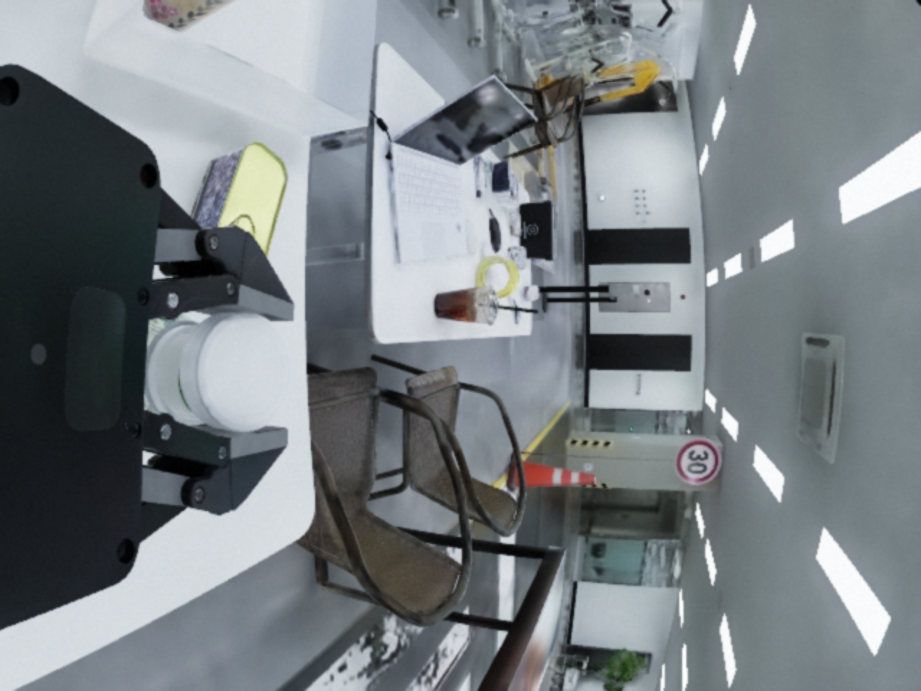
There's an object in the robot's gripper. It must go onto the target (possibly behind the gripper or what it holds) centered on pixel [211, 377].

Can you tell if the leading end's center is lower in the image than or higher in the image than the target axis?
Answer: higher

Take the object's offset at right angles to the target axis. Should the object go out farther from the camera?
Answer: Yes

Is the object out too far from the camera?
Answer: No

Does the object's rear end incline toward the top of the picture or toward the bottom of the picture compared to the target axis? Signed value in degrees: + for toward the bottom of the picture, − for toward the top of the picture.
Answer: 0

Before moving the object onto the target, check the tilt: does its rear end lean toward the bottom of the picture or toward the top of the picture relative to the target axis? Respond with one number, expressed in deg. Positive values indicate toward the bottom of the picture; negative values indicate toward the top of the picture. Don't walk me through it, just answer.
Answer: 0

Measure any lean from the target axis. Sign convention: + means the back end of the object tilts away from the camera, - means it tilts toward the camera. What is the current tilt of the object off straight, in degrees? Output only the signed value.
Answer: -8

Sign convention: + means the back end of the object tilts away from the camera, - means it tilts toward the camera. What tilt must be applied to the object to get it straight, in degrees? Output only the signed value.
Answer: +8

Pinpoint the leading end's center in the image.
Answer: (229, 371)

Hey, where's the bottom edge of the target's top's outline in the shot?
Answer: (209, 424)

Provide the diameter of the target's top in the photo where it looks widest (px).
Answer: 95 px

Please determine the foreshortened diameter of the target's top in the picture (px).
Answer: 70 px

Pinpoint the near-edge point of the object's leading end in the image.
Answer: (178, 366)

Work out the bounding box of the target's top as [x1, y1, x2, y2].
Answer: [174, 329, 244, 424]

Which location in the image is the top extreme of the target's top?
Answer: (215, 329)

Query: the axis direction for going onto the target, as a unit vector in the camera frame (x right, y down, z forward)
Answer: [-0.93, -0.01, 0.36]

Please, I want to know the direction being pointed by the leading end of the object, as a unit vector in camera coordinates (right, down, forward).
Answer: [-0.87, 0.00, 0.49]

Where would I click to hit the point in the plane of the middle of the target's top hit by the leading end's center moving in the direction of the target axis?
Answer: (198, 368)
